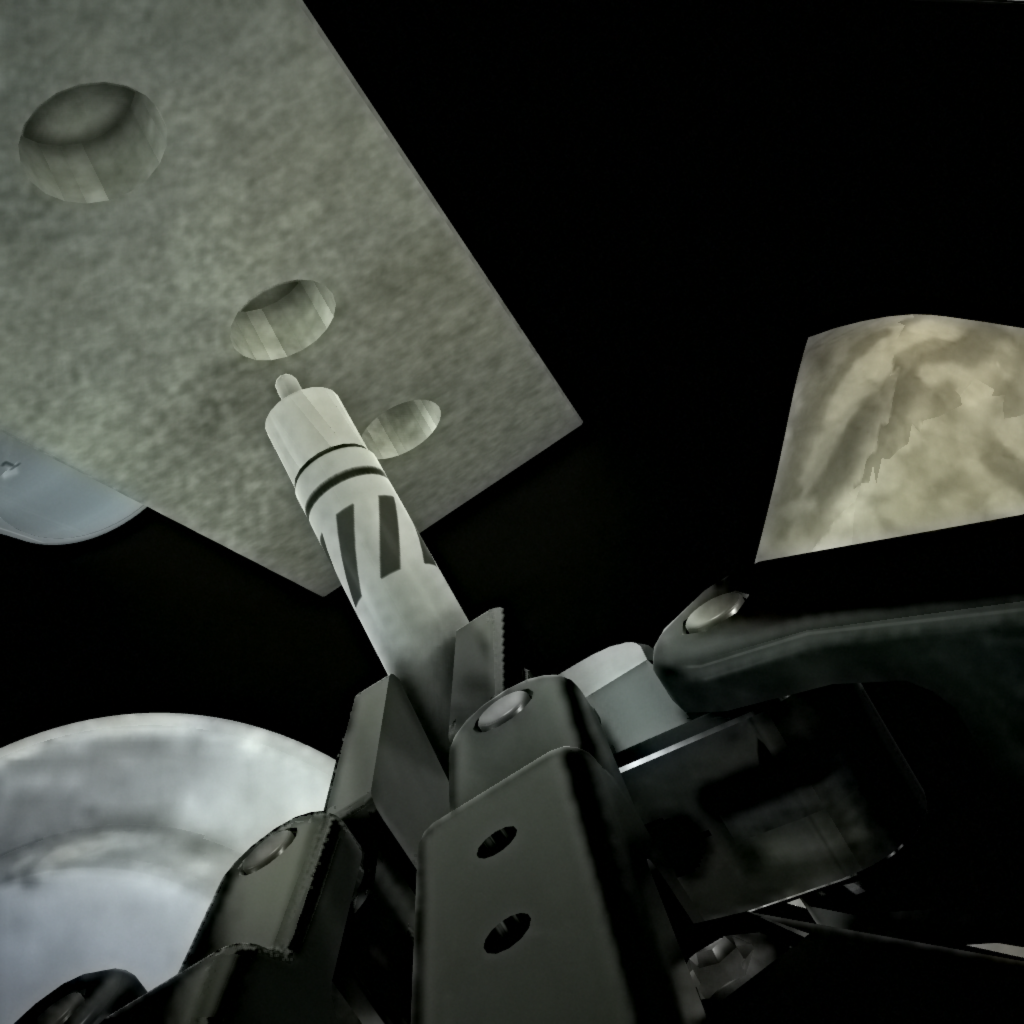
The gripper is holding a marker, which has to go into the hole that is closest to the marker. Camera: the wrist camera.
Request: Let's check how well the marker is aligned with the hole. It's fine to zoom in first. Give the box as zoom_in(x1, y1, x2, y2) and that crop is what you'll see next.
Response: zoom_in(110, 160, 500, 550)
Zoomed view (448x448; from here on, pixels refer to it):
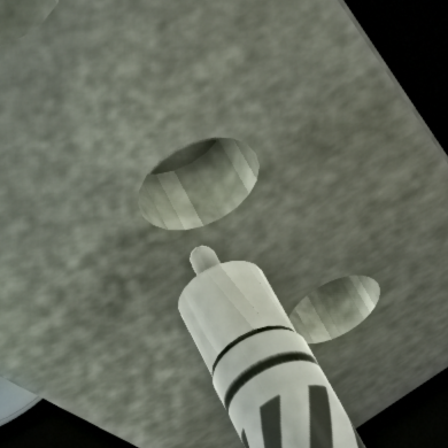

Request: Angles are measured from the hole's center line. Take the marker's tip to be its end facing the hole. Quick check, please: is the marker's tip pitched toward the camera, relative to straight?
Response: No

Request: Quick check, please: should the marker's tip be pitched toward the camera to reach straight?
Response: Yes

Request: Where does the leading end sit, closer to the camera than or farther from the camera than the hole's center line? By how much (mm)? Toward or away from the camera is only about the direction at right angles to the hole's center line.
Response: 1.5 mm farther

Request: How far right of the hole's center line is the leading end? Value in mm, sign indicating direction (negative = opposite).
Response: -3.9

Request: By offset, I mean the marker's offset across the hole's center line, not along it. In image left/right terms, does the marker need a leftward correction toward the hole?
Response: No

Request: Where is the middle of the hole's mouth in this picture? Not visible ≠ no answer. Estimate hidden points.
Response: (199, 185)

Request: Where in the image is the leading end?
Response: (198, 249)

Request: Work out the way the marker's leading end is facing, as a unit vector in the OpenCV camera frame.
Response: [-0.47, -0.76, 0.44]

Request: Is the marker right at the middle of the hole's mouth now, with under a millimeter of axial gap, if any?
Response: No

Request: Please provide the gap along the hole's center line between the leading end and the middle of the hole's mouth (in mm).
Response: 7.4

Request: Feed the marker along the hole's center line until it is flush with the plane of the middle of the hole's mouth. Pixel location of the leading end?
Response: (175, 206)

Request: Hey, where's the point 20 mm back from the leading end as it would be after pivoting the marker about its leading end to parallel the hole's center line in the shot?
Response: (265, 375)

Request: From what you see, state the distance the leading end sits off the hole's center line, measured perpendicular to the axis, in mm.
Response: 4.2
